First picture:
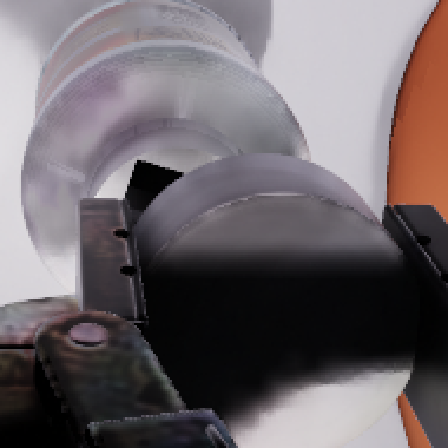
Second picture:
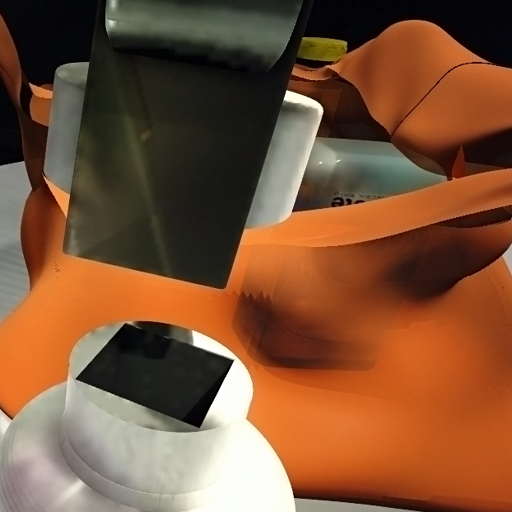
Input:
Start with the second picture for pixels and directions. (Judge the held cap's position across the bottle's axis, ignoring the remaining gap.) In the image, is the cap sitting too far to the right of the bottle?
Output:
No
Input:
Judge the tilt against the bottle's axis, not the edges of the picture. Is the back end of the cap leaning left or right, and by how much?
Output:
Right, 3°
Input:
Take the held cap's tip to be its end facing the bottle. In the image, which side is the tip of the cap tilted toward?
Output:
Left
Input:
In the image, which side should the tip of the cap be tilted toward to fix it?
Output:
Right
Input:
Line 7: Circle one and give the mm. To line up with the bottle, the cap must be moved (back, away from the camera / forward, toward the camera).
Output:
Forward, toward the camera, 8.9 mm
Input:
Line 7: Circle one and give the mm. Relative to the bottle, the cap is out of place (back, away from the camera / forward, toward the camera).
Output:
Back, away from the camera, 8.9 mm
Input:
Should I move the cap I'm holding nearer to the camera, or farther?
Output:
I should move it nearer.
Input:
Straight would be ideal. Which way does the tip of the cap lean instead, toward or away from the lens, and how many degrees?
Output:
Toward the lens, 3°
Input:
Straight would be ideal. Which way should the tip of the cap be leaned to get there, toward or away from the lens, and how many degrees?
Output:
Away from the lens, 3°
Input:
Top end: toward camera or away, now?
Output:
away
